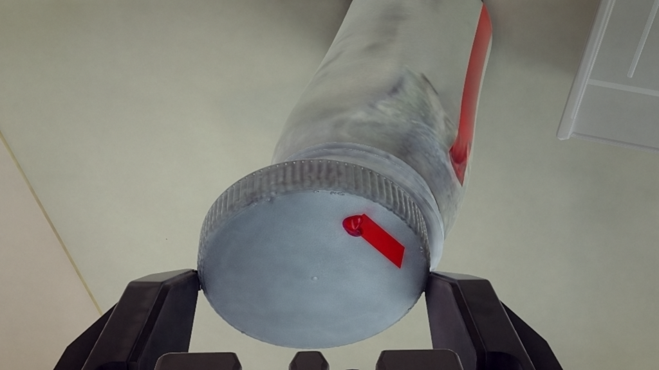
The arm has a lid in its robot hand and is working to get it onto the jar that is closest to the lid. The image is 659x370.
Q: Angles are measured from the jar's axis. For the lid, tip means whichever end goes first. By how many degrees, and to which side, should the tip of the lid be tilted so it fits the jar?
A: 16° to the right

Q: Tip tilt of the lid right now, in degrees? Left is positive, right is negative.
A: +16°

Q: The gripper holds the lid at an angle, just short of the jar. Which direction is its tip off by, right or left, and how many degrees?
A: Left, 16 degrees

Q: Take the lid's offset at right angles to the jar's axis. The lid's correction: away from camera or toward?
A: Away from the camera.

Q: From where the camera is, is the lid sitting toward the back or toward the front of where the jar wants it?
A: front

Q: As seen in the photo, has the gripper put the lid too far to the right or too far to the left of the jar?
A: It has put it too far to the left.

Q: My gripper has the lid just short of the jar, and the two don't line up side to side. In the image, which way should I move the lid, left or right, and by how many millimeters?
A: Right, 6 mm

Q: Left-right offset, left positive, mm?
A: 6 mm
